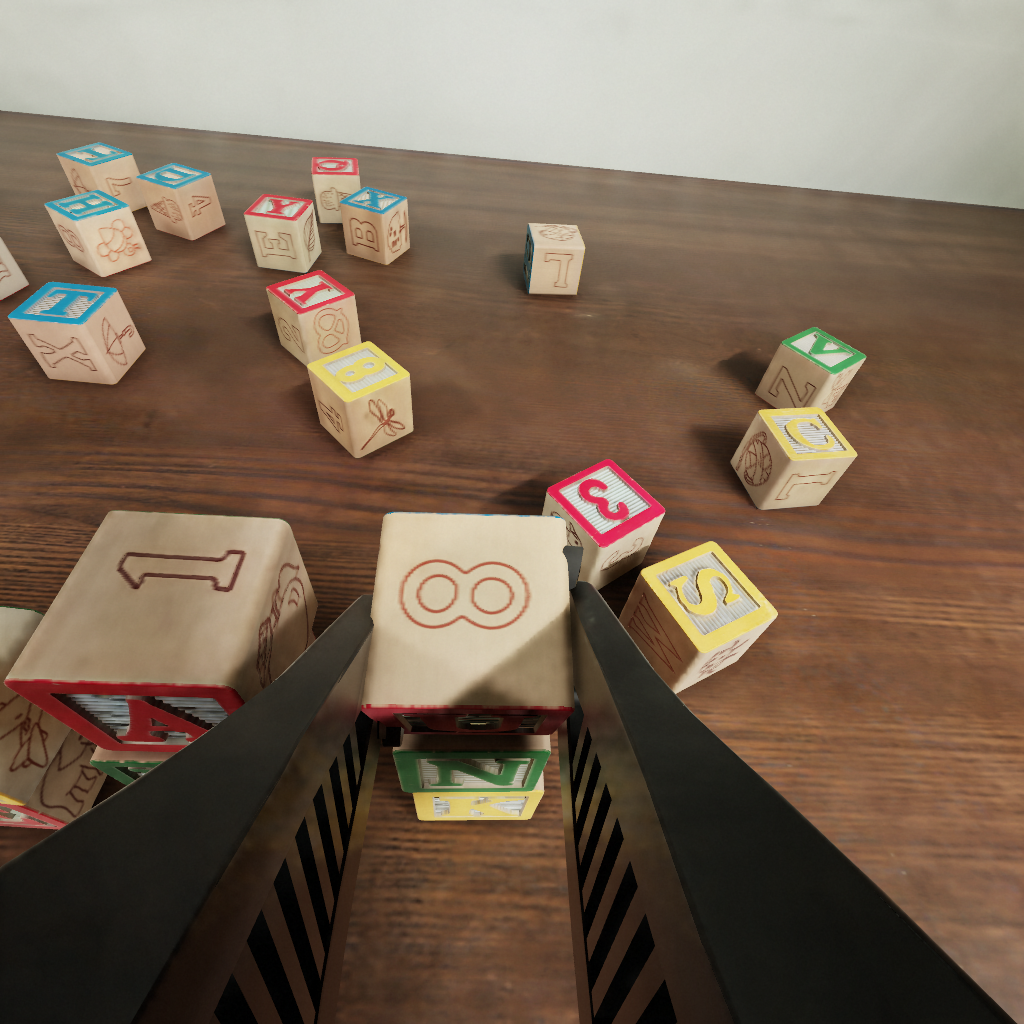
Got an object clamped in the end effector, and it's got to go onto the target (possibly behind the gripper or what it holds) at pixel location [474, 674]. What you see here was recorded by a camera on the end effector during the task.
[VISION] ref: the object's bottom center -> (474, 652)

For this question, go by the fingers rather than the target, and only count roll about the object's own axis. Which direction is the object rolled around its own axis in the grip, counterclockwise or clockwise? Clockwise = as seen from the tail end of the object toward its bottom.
clockwise
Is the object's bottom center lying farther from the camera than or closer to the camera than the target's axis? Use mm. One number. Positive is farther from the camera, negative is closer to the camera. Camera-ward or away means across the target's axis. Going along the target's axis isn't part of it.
2
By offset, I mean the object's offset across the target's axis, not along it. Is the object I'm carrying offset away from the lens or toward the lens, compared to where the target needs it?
It's offset away from the lens.
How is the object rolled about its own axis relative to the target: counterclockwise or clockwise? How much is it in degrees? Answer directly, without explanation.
1° clockwise
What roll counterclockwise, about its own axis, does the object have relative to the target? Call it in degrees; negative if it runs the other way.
-1
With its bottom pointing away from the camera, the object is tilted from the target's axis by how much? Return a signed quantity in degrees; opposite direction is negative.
12
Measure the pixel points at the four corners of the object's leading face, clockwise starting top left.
(405, 578), (547, 581), (551, 735), (389, 734)
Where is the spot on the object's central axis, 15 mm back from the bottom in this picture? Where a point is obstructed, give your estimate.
(472, 630)
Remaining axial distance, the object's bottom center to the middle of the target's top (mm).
6 mm
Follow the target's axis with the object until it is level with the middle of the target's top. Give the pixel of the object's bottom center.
(473, 665)
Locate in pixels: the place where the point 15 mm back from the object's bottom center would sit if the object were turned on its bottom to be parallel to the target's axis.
(476, 613)
